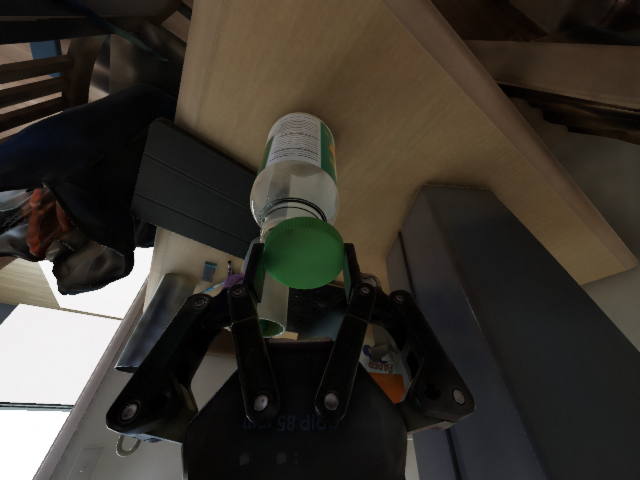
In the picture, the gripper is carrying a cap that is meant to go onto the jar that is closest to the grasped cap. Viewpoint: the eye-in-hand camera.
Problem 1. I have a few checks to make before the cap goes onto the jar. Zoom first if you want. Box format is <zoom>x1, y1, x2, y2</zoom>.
<zoom>230, 170, 370, 310</zoom>
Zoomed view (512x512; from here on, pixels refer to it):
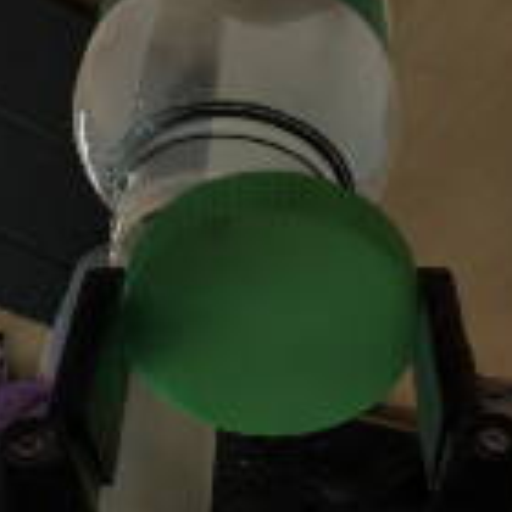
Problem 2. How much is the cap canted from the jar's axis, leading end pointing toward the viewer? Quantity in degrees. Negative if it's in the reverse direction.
-14
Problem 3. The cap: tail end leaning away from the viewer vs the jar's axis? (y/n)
No
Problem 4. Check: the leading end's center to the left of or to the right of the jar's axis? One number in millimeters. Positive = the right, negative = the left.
10.5
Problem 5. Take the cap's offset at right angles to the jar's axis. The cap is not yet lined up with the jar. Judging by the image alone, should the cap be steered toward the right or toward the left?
Toward the left
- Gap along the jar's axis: 8.7 mm
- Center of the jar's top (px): (224, 272)
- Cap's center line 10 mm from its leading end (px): (271, 329)
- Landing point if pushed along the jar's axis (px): (274, 264)
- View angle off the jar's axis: 51 degrees
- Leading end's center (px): (273, 296)
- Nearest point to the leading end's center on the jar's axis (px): (221, 304)
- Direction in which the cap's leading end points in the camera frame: [-0.03, -0.58, 0.81]
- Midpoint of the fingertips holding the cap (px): (274, 283)
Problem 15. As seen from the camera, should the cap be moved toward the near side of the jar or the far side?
far
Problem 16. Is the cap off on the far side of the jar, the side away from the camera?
No
